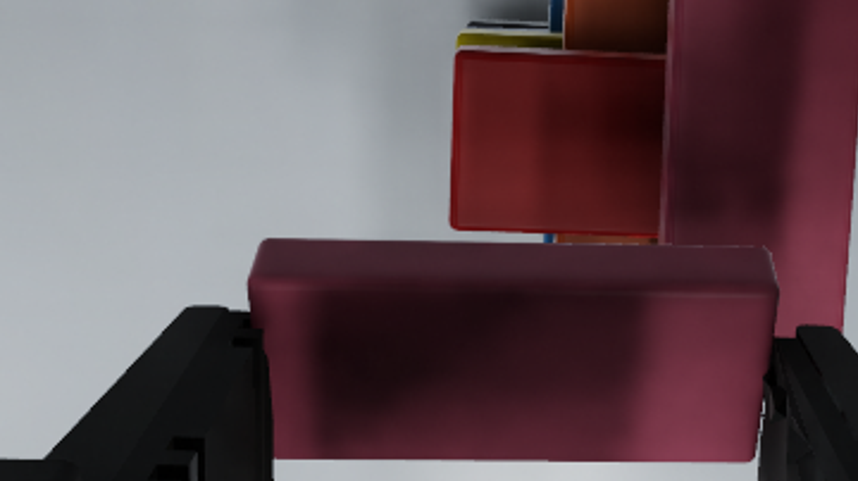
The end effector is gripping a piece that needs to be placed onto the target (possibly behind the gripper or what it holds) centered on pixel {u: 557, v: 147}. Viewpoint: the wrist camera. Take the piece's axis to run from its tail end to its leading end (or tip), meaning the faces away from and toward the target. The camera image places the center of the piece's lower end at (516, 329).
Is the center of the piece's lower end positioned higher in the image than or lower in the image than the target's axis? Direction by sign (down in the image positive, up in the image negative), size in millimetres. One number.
11.3
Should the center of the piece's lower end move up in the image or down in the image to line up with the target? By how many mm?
up, 11.3 mm
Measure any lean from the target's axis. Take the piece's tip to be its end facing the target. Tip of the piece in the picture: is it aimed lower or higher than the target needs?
higher
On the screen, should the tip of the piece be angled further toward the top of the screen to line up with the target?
No
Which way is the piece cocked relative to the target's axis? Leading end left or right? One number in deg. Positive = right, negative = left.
2
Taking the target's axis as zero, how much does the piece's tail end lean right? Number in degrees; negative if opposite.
-2
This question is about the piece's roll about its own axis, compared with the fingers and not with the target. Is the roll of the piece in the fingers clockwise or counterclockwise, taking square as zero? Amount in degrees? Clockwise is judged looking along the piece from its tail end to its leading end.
counterclockwise, 1 degree
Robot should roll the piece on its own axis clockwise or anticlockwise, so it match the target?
clockwise
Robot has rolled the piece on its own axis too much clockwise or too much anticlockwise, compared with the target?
anticlockwise
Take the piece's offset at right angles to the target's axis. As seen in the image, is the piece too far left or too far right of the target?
Too far left
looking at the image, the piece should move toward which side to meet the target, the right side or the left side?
the right side
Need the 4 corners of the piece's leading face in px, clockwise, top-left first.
(258, 232), (770, 242), (746, 416), (278, 411)
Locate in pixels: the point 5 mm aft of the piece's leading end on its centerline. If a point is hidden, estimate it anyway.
(515, 366)
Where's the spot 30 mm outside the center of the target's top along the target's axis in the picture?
(570, 212)
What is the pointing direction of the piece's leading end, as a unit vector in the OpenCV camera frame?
[-0.04, -0.53, 0.85]
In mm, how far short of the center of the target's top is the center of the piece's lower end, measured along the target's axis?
Unclear when looking along the axis: about 22 to 37 mm. A side view would help.
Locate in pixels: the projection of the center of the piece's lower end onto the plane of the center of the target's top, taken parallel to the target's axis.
(514, 250)
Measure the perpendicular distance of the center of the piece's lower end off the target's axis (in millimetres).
12.2 mm
